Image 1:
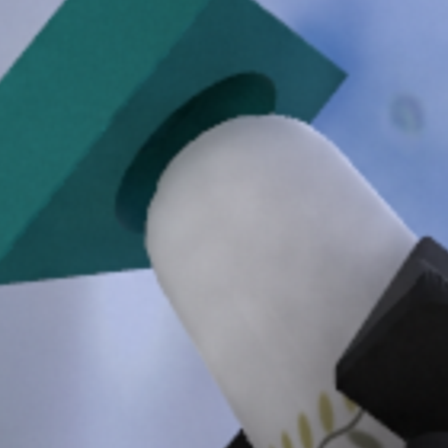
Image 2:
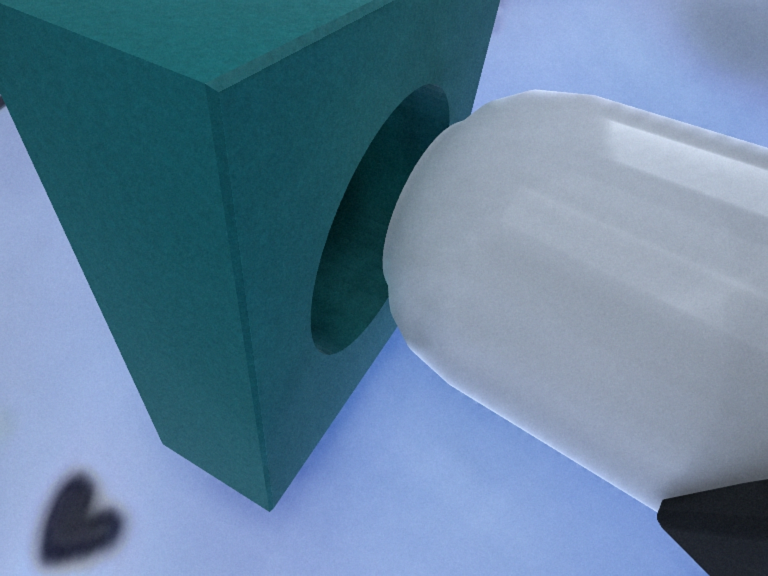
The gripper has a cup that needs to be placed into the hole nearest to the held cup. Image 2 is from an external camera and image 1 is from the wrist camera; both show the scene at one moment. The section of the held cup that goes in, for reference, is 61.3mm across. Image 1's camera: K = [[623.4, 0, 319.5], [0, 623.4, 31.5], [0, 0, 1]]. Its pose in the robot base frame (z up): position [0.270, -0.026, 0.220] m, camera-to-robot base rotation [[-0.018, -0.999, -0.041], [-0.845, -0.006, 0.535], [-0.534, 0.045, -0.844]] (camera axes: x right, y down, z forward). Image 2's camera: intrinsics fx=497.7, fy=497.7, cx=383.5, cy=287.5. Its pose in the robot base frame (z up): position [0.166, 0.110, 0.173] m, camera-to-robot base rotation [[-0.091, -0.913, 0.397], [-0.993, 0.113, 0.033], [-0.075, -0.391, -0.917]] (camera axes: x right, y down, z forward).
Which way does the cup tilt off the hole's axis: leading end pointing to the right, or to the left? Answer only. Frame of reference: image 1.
right
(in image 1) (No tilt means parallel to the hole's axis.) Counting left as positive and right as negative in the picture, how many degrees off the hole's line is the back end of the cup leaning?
8°
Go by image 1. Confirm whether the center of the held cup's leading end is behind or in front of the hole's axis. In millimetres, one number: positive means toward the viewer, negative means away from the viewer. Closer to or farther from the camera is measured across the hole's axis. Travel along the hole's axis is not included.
8.1
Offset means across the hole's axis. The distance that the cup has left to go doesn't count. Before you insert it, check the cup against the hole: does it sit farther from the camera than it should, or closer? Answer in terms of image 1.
Closer
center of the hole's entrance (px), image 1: [203, 153]
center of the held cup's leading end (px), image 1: [214, 161]
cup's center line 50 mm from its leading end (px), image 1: [315, 300]
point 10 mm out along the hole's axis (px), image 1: [223, 174]
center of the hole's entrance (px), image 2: [388, 228]
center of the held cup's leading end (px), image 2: [433, 209]
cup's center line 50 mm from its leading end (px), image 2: [669, 317]
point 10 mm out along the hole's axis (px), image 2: [428, 245]
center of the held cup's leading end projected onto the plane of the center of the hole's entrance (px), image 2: [398, 195]
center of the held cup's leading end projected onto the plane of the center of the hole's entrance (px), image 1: [196, 144]
